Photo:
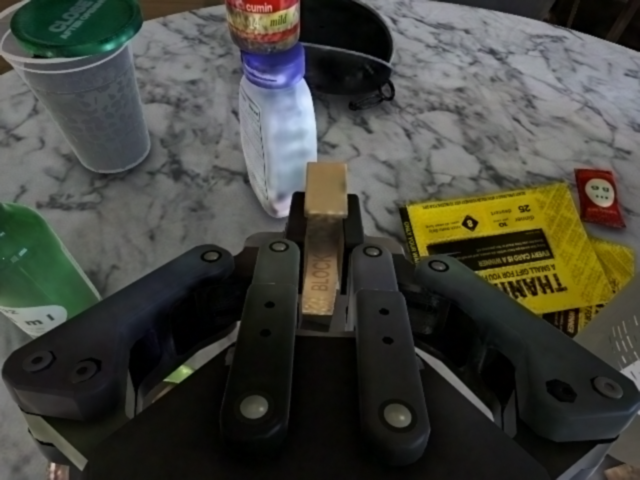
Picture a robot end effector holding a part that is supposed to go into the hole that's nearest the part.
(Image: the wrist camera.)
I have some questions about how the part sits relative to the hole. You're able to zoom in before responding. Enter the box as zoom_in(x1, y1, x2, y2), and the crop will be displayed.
zoom_in(180, 160, 470, 450)
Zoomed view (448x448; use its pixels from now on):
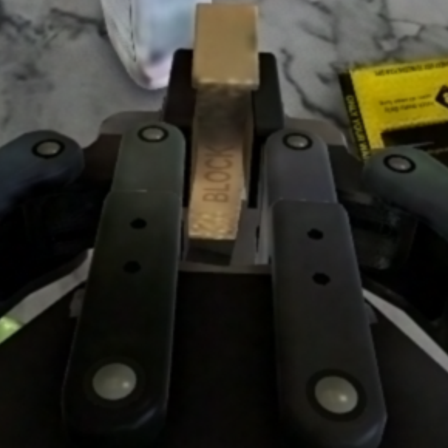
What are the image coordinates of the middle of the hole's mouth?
[206, 244]
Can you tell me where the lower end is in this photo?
[212, 204]
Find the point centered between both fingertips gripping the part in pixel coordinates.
[222, 86]
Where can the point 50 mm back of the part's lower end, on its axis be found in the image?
[220, 108]
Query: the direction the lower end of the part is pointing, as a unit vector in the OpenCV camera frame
[-0.04, 0.59, 0.81]
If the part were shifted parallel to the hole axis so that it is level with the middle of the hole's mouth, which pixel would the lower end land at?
[207, 263]
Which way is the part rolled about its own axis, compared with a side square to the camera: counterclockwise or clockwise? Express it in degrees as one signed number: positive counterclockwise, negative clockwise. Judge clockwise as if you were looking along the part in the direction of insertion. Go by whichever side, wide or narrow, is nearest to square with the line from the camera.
3
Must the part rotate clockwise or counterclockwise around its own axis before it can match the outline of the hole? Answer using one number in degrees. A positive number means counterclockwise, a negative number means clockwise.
-13
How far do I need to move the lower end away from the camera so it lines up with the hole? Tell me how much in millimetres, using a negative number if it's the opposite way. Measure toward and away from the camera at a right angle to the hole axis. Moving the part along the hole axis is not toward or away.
7.6
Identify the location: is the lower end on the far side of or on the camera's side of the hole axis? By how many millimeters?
Camera's side, 7.6 mm
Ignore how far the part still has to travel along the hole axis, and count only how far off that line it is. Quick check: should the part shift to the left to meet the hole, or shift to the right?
It should shift to the left.
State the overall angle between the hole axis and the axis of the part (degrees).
0°
